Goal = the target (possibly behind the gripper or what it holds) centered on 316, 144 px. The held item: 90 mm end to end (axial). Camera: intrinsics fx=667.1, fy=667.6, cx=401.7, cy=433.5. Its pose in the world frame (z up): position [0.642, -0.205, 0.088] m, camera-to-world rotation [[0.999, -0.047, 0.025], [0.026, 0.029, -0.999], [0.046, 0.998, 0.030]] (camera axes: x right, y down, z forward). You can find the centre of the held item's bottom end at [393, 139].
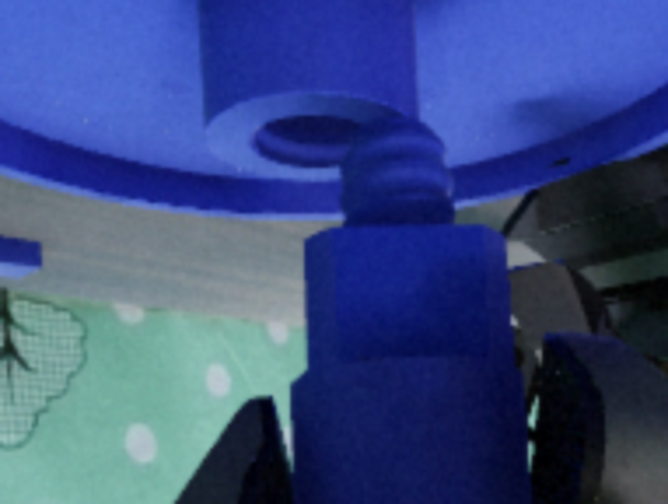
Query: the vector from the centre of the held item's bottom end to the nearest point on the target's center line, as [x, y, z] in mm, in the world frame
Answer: [-15.8, -6.2, 0.0]
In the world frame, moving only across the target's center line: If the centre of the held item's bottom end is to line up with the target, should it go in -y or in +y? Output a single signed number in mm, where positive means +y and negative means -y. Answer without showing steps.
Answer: -6.2
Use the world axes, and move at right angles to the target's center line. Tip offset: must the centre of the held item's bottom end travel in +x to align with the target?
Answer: no
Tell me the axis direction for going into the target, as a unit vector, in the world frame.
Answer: [0.00, 0.00, -1.00]
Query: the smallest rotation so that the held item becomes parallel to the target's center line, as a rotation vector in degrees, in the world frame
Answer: [9, 0, 0]
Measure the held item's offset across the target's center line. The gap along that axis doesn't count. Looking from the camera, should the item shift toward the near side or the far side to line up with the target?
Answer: Far side
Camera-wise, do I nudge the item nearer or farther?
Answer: farther
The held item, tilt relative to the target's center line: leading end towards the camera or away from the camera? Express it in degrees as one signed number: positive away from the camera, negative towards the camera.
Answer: +9.3
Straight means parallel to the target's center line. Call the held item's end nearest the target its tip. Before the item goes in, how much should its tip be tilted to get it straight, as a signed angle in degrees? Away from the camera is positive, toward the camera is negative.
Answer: -9.3°
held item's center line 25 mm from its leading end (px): [399, 261]
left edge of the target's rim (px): [252, 146]
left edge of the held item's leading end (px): [348, 140]
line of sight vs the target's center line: 68.2 degrees
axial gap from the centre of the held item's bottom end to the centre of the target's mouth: 2.1 mm
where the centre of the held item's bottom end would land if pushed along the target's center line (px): [393, 129]
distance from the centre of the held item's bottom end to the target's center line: 17.0 mm
